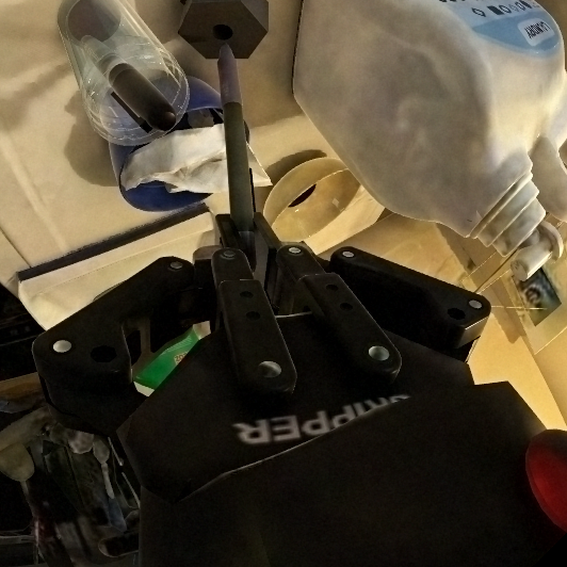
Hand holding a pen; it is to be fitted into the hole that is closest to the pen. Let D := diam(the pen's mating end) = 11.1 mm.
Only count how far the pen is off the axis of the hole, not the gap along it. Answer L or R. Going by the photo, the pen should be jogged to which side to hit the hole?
L
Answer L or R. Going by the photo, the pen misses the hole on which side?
R
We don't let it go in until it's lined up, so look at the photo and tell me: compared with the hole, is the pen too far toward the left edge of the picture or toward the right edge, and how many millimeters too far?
Toward the right edge, 2.3 mm
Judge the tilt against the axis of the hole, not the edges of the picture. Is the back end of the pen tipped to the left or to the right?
right
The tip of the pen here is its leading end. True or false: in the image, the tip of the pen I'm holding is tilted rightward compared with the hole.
False
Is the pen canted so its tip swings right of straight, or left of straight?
Left
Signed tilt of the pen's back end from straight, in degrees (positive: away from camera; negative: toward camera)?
-3.1°
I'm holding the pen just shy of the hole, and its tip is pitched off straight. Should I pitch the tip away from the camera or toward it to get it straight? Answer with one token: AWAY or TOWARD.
TOWARD
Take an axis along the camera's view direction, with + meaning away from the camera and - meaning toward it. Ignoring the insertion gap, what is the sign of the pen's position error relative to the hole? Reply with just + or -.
+
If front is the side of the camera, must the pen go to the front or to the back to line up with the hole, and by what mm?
To the front, 3.5 mm.
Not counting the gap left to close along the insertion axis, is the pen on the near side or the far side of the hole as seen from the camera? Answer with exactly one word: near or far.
far
